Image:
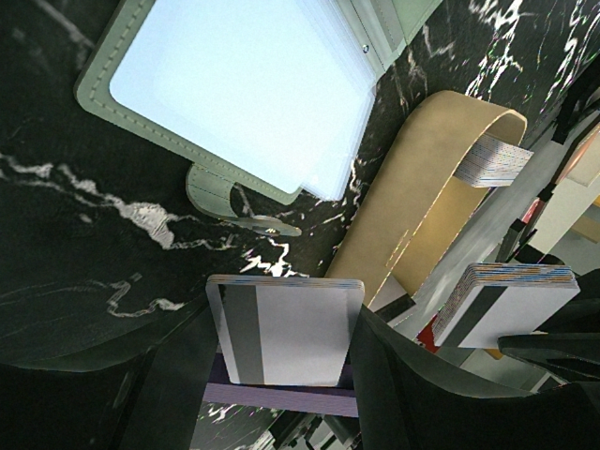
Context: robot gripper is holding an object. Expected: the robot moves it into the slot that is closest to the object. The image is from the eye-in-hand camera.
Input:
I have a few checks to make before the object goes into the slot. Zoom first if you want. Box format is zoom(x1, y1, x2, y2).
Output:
zoom(120, 140, 430, 450)
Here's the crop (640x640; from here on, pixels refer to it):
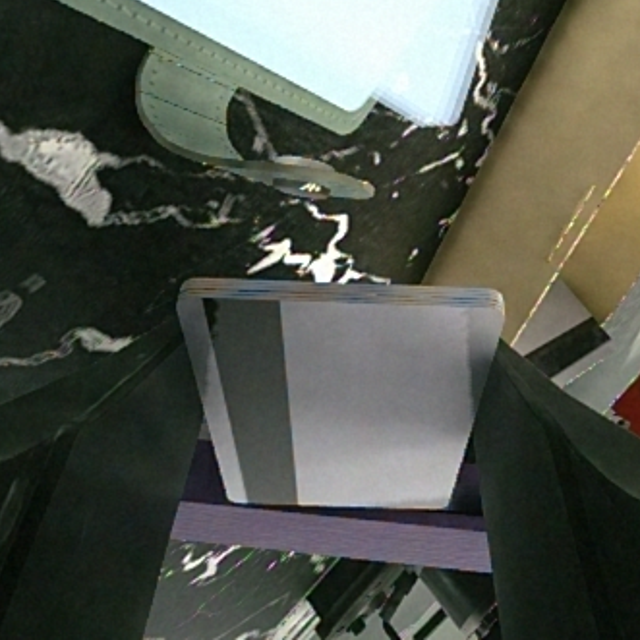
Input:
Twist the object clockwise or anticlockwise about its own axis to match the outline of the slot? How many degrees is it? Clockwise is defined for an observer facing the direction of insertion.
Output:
5° clockwise
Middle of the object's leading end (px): (338, 497)
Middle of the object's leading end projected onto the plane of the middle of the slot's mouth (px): (339, 501)
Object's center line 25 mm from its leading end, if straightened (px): (330, 464)
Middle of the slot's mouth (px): (389, 492)
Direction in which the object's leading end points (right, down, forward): [-0.04, 0.72, 0.69]
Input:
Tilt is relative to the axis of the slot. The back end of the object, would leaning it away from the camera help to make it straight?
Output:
No
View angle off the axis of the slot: 16°
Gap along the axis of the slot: 3.5 mm
